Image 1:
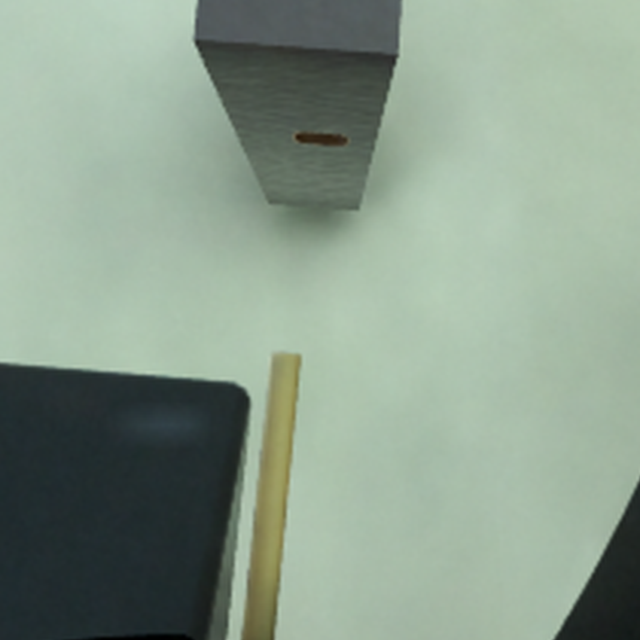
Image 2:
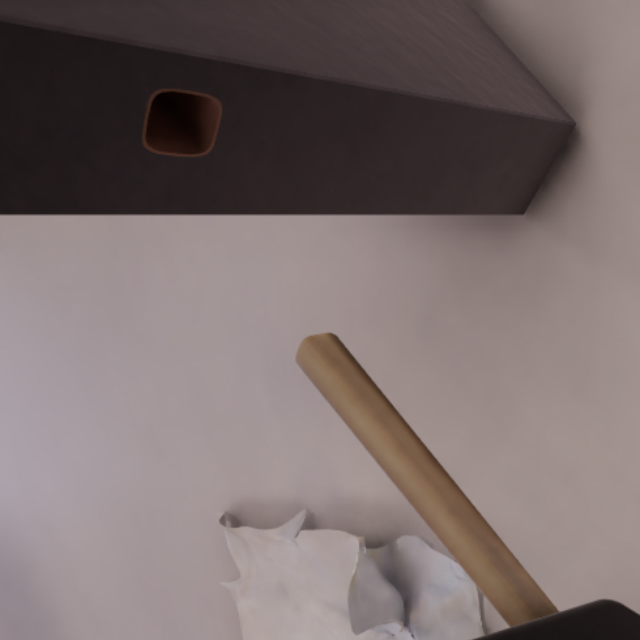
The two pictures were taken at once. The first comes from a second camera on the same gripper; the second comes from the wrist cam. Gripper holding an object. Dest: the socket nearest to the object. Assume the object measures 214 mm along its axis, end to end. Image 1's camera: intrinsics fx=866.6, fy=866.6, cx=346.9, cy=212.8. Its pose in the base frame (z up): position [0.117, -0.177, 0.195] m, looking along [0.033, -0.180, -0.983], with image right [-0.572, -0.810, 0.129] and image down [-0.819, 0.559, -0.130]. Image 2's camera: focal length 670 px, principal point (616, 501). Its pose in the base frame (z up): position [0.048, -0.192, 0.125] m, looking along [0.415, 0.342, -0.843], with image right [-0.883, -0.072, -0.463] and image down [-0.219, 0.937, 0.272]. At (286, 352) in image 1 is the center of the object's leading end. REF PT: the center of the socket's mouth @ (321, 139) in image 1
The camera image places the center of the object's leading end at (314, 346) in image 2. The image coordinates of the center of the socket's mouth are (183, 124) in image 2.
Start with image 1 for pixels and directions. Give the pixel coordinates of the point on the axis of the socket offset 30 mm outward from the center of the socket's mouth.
(305, 346)
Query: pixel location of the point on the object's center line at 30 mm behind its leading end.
(263, 579)
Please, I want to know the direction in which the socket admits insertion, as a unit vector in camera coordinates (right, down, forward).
[0.07, -0.99, 0.14]
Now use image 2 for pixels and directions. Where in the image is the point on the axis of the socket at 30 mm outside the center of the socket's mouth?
(341, 319)
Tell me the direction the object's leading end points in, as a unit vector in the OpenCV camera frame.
[-0.64, -0.77, 0.07]
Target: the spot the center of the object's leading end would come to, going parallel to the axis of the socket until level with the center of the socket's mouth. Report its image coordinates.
(150, 142)
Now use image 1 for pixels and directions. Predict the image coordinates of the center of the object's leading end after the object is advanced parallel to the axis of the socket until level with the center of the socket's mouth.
(303, 133)
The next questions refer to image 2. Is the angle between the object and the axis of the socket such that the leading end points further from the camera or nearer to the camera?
nearer
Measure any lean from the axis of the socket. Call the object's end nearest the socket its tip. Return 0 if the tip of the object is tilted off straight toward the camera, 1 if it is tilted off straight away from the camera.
0
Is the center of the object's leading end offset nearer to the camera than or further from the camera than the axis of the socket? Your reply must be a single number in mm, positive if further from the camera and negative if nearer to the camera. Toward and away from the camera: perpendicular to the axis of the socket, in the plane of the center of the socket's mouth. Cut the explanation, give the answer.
-0.2
